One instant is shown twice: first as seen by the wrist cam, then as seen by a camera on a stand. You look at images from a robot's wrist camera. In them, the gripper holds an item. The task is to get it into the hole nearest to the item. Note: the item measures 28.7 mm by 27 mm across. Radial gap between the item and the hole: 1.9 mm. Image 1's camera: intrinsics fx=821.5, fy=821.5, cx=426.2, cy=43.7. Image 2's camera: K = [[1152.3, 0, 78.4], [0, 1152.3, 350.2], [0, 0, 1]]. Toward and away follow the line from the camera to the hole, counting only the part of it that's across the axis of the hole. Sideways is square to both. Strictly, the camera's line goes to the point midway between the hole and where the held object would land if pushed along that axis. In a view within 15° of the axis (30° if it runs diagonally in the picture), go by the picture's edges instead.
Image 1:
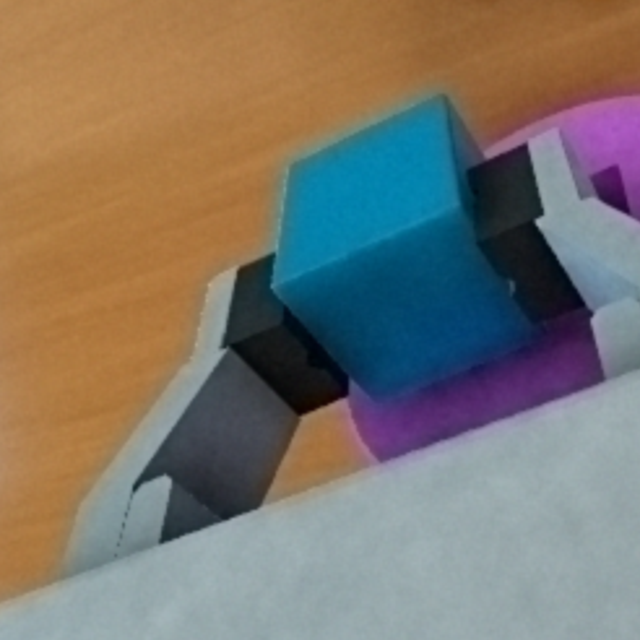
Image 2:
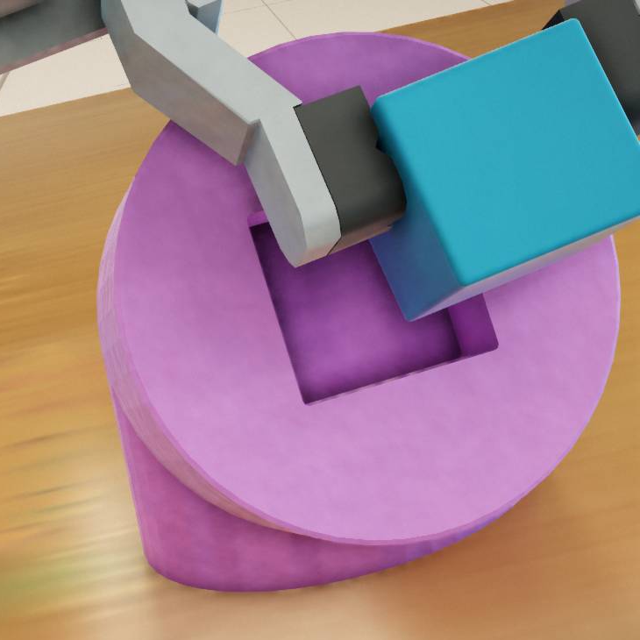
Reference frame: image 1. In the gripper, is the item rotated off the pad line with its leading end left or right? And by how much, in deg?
0°

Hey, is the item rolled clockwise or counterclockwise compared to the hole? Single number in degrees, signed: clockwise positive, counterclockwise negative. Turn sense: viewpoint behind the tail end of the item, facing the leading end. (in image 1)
-6

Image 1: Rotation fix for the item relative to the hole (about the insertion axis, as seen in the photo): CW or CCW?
CW

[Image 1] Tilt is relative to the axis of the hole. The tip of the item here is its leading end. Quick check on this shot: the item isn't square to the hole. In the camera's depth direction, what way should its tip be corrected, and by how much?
Toward the camera, 6°

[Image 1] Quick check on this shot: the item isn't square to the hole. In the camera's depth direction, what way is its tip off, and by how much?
Away from the camera, 6°
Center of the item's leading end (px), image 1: [452, 303]
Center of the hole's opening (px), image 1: [542, 259]
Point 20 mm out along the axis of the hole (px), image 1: [479, 175]
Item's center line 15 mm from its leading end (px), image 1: [408, 242]
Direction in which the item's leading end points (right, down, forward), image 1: [0.46, 0.76, 0.46]
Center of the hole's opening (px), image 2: [373, 282]
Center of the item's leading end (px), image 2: [455, 207]
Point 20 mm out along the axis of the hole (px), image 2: [422, 259]
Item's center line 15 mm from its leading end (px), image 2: [487, 179]
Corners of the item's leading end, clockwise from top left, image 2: [332, 163], [504, 93], [580, 252], [405, 324]
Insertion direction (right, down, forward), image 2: [-0.08, 0.10, 0.99]
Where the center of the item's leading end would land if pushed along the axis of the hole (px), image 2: [442, 214]
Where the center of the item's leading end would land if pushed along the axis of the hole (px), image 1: [468, 323]
